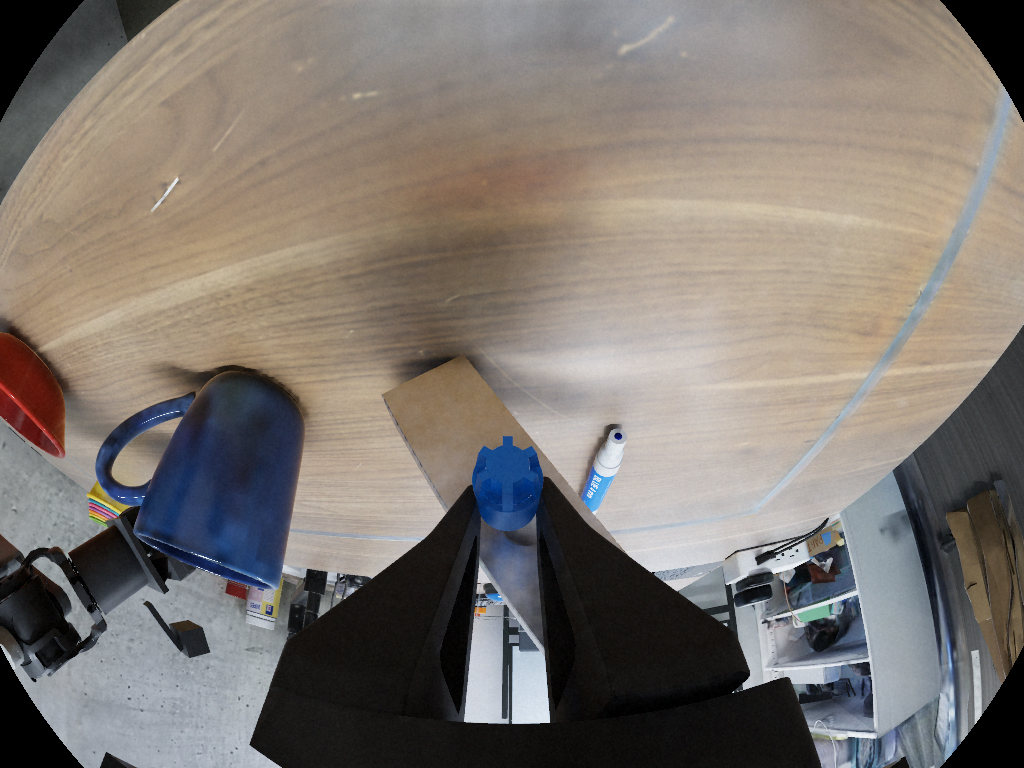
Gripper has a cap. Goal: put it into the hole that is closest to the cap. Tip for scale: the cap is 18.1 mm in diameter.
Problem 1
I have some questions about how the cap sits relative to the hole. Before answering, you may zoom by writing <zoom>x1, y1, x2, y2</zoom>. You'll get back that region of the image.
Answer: <zoom>410, 420, 600, 610</zoom>
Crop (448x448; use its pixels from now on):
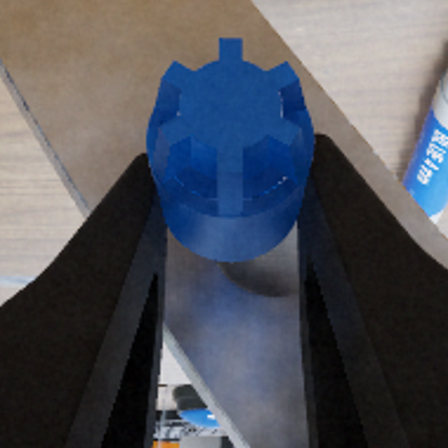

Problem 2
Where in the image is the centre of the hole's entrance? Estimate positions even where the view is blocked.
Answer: (275, 233)

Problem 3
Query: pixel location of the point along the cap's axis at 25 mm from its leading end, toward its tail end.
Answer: (230, 117)

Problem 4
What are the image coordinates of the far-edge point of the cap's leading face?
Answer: (232, 131)

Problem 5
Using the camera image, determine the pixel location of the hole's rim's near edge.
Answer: (274, 297)

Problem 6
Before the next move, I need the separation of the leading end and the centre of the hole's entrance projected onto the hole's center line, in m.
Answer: 0.0198 m

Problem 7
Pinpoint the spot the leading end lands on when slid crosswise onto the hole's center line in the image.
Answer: (280, 182)

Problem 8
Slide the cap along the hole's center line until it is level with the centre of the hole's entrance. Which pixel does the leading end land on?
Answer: (232, 245)

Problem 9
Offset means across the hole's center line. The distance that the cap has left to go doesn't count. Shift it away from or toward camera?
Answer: Away

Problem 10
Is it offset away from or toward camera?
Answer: Toward

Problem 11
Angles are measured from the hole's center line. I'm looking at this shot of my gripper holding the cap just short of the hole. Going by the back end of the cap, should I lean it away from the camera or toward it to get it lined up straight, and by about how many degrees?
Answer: Away from the camera, 3°

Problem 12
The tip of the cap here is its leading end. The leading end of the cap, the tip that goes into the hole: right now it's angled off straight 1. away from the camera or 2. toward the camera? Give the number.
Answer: 1

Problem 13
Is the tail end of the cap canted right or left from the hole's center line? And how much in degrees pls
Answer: Right, 1 deg

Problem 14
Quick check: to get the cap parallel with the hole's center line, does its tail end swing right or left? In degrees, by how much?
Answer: Left, 1 deg
